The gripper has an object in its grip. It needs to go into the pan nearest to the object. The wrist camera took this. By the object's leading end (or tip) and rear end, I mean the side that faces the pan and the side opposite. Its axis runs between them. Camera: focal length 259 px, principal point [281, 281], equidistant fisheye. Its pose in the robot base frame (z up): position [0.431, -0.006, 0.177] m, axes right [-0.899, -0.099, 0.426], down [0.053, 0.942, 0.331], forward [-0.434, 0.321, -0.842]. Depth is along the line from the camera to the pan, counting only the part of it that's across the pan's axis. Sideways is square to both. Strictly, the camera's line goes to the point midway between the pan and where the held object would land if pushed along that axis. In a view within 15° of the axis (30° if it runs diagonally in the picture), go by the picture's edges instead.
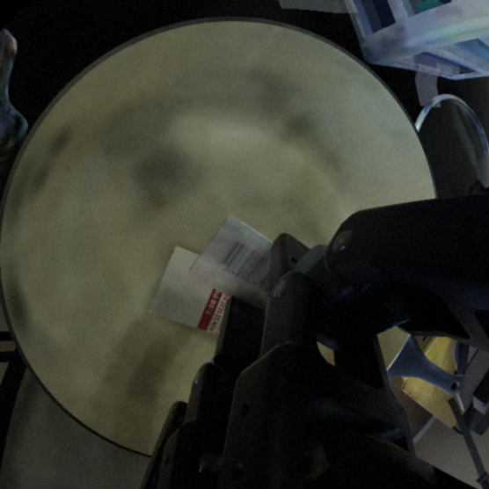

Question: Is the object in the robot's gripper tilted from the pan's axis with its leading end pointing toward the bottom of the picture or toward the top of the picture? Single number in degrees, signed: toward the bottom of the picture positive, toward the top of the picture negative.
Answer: -24
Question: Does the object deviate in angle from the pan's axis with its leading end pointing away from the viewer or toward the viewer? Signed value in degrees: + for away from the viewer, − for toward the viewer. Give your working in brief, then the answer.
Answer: Leading end at [281, 285]
10 mm back along its center line: [283, 301]
If it were straight, that would be at [292, 294]
The difference has a component of 0.5 px toward the viewer
At about 2.09 px/mm, that's 0.5 / 2.09 = 0.2 mm
Its rear end leans asin(0.2 / 10) = 1° that way, so its leading end points away from the viewer
Final answer: 1
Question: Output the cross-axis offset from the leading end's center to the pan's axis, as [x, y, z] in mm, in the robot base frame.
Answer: [-6.3, 11.5, 0.0]
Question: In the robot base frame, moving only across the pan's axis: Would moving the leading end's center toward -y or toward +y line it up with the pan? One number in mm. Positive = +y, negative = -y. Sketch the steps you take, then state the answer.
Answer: Move toward the bottom of the picture ≈ 4.8 mm, along [0.64, 0.76, 0.00]
Move away from the viewer ≈ 12.3 mm, along [-0.76, 0.64, 0.00]
y: 4.8 × 0.76 + 12.3 × 0.64 = 11.5 mm
Final answer: 11.5
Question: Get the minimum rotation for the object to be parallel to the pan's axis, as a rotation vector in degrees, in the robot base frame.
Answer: [17, -17, 0]
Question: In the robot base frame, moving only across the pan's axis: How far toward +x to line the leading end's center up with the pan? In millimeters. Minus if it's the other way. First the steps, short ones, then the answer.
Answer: Move toward the bottom of the picture ≈ 4.8 mm, along [0.64, 0.76, 0.00]
Move away from the viewer ≈ 12.3 mm, along [-0.76, 0.64, 0.00]
x: 4.8 × 0.64 + 12.3 × -0.76 = -6.3 mm
Final answer: -6.3
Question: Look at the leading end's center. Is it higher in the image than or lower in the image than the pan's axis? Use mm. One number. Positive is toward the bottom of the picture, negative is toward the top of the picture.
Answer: -4.8
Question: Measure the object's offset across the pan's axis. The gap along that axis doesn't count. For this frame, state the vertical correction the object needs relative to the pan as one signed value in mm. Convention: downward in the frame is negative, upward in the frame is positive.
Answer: -4.8 mm
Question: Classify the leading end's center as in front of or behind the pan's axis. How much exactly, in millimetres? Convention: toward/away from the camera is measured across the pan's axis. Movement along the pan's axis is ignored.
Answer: 12.3 mm in front
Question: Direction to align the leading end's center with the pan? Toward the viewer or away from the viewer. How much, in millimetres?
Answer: 12.3 mm away
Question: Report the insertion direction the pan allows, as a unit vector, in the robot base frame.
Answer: [0.00, 0.00, -1.00]
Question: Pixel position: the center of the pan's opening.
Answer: [278, 296]
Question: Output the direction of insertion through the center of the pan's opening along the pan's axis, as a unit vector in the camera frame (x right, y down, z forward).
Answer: [-0.43, -0.33, 0.84]
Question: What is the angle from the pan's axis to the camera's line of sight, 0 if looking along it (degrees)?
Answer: 34
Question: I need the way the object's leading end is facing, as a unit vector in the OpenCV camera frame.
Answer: [-0.11, -0.59, 0.80]
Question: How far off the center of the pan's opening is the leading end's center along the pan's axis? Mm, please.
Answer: 14.1 mm
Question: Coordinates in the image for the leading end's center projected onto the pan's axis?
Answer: [291, 308]
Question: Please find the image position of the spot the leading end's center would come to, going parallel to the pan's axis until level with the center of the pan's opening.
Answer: [268, 274]
